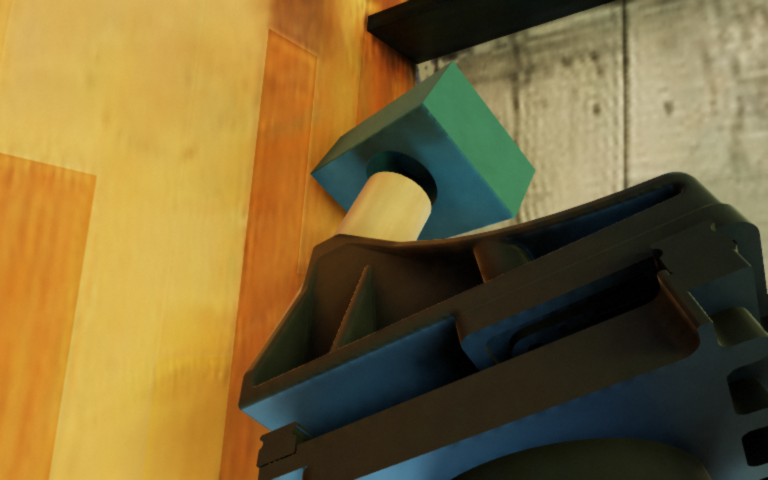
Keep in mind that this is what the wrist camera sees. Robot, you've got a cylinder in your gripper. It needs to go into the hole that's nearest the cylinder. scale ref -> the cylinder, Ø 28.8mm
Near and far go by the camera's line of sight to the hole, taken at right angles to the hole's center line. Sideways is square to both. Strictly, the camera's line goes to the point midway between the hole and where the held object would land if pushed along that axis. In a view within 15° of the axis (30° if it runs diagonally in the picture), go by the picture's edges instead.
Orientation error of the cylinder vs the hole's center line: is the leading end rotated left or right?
left

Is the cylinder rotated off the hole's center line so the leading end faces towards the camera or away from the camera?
towards

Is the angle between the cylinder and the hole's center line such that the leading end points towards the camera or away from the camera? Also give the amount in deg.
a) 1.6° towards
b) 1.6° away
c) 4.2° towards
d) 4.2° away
c

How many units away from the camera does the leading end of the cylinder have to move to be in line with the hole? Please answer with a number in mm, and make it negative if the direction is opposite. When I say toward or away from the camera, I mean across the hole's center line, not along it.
4

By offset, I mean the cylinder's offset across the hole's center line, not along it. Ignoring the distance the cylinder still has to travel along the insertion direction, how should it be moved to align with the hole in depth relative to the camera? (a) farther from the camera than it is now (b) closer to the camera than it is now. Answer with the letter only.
a
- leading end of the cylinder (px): (399, 196)
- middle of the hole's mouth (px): (401, 182)
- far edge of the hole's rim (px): (388, 203)
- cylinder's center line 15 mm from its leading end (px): (383, 223)
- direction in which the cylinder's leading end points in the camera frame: [0.42, -0.76, 0.50]
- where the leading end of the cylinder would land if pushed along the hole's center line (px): (409, 181)
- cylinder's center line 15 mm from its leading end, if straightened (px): (383, 221)
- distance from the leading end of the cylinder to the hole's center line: 5 mm
